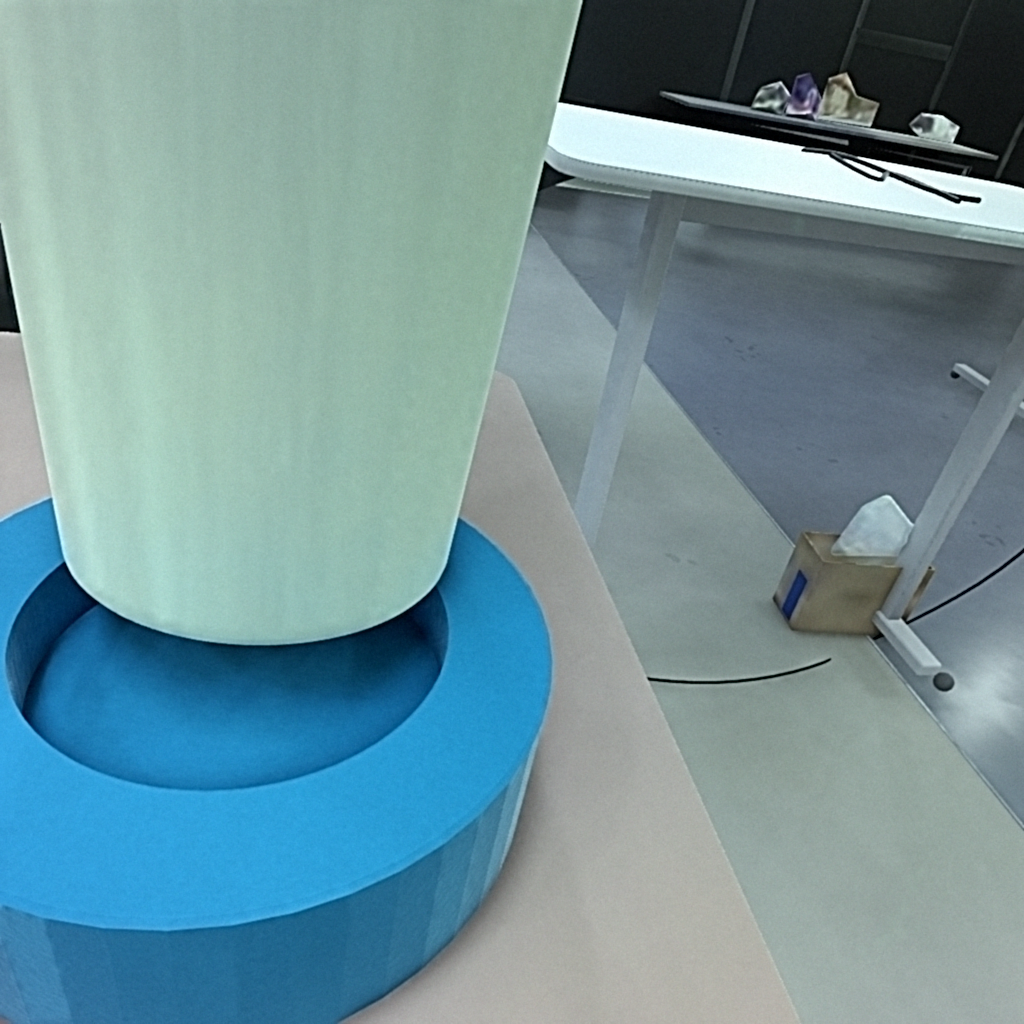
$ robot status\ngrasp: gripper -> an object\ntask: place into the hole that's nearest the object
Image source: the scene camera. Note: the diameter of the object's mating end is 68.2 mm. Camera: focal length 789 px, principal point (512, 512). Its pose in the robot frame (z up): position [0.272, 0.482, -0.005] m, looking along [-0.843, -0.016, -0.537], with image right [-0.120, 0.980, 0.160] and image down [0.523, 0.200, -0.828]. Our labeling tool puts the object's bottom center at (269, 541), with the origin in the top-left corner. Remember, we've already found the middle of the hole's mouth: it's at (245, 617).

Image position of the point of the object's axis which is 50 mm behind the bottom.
(278, 268)

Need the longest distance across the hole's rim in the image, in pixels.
444 px

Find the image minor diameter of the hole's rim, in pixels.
282 px

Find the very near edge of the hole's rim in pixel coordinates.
(244, 788)

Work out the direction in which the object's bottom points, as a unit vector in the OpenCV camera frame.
[-0.17, 0.88, 0.44]

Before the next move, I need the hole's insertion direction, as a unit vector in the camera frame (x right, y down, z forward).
[-0.16, 0.83, 0.54]

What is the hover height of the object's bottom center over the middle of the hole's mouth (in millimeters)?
3 mm

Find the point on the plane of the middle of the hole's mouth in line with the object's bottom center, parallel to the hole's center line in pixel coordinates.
(269, 554)

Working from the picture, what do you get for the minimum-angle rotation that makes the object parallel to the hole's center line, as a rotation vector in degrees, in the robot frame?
[0, 6, 0]

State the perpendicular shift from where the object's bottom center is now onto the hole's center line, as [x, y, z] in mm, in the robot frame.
[17.8, 2.7, 0.0]

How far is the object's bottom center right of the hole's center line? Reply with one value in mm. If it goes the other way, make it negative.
+4

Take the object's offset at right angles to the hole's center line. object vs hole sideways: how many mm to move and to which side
4 mm, left

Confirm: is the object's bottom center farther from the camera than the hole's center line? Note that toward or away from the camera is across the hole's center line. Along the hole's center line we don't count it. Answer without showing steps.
yes

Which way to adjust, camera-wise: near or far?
Near.

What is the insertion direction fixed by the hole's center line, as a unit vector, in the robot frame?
[0.00, 0.00, -1.00]

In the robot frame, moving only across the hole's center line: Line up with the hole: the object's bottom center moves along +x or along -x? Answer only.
+x

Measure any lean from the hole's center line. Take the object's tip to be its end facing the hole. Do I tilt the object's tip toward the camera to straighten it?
No.

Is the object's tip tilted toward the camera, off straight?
Yes.
